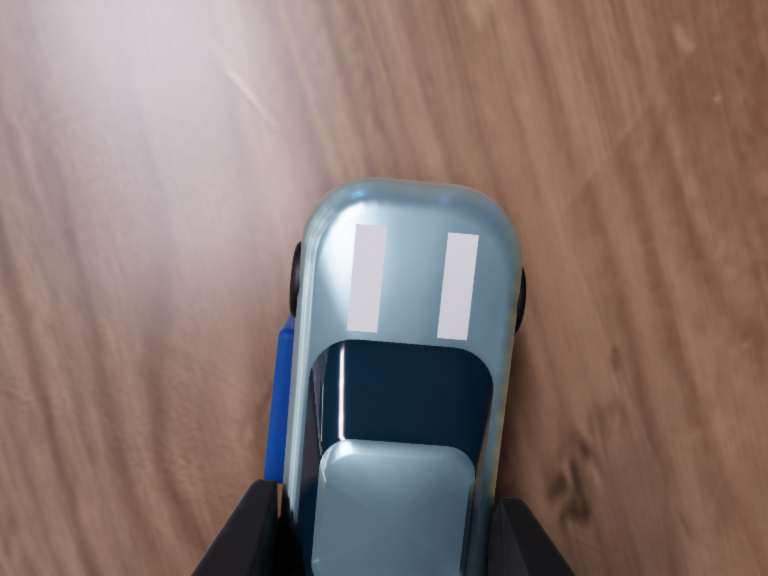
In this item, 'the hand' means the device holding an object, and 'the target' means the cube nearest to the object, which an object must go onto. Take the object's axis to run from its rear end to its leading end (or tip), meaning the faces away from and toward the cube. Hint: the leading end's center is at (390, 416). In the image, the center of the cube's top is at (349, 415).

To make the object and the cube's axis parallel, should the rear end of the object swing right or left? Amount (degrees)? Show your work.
Leading end at (390, 416)
20 mm back along its center line: (398, 469)
If it were straight, that would be at (405, 461)
The difference has a component of 8.3 px left
At about 7.94 px/mm, that's 8.3 / 7.94 = 1.0 mm
Its rear end leans asin(1.0 / 20) = 3° that way, so its leading end points right
Answer: 3 degrees right
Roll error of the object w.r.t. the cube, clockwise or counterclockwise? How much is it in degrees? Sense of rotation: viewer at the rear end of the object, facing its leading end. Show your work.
Across its leading end, its midline runs from (287, 408) to (492, 424)
Matched to the cube, that would run from (287, 406) to (492, 426)
So it's rolled about 1° counterclockwise
Answer: 1 degree counterclockwise
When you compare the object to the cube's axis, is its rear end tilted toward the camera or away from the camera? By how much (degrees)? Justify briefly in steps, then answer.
If it were straight, the object would be seen about 17° from end-on
It's seen about 19° from end-on
Its rear end leans 19 - 17 = 2° away from the camera, so its leading end points toward the camera
Answer: 2 degrees away
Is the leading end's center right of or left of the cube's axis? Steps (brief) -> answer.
Leading end at (390, 416), cube at (349, 415)
Gap along the axis ≈ 2.5 mm
Pushed straight on, it lands at (389, 411)
Its miss has a component of 39.7 px right
Scale that way ≈ 6.24 px/mm
Offset = 39.7 / 6.24 = 6.4 mm
Answer: Right
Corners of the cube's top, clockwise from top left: (276, 327), (438, 343), (419, 499), (260, 487)
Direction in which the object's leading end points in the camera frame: [-0.04, -0.14, 0.99]
